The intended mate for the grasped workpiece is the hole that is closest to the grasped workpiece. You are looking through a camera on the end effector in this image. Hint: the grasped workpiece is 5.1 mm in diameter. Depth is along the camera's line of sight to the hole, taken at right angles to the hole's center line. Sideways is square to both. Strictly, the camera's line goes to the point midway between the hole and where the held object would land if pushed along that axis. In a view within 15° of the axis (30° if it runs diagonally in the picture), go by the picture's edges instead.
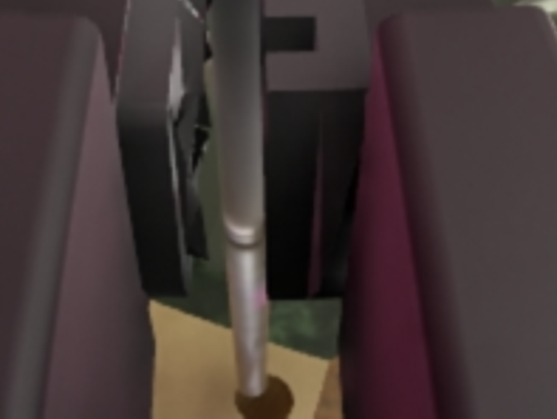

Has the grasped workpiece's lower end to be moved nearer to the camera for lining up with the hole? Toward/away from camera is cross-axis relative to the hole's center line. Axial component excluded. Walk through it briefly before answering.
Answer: Leading end at (252, 385), hole at (264, 399)
Gap along the axis ≈ 7.9 mm
Pushed straight in, it lands at (243, 398)
Its miss has a component of 9.3 px nearer to the camera
Scale that way ≈ 4.8 px/mm
Offset = 9.3 / 4.8 = 1.9 mm
Answer: No
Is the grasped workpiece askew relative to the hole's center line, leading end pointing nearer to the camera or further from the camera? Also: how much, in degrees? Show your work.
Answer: Leading end at (252, 385)
50 mm back along its center line: (249, 307)
If it were straight, that would be at (323, 265)
The difference has a component of 67.4 px nearer to the camera
At about 6.39 px/mm, that's 67.4 / 6.39 = 10.5 mm
Its back end leans asin(10.5 / 50) = 12° that way, so its leading end points further from the camera
Answer: Further, 12°
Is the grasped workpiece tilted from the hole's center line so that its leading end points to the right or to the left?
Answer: Right
